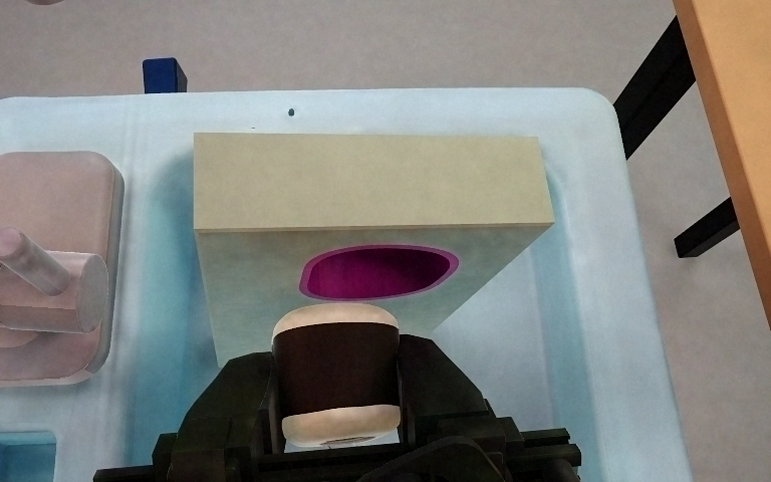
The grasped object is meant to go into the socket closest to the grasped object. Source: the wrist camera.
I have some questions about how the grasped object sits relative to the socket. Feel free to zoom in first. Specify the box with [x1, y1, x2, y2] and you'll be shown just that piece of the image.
[50, 52, 480, 482]
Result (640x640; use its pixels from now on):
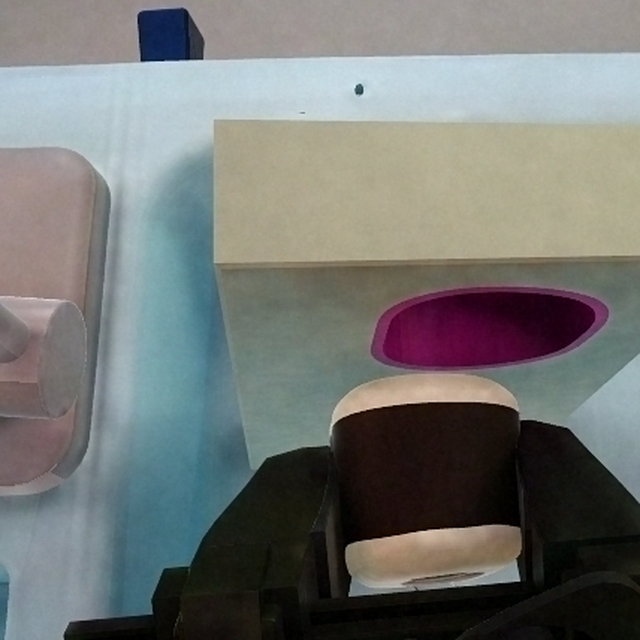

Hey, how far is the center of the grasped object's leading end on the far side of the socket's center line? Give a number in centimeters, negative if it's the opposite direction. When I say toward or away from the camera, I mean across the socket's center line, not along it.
0.58

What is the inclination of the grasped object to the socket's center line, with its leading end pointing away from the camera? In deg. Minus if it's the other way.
0

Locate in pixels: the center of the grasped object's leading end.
(417, 391)

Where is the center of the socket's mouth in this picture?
(485, 332)

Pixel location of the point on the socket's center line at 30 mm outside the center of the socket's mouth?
(501, 498)

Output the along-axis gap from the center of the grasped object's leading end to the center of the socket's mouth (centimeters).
0.83 cm
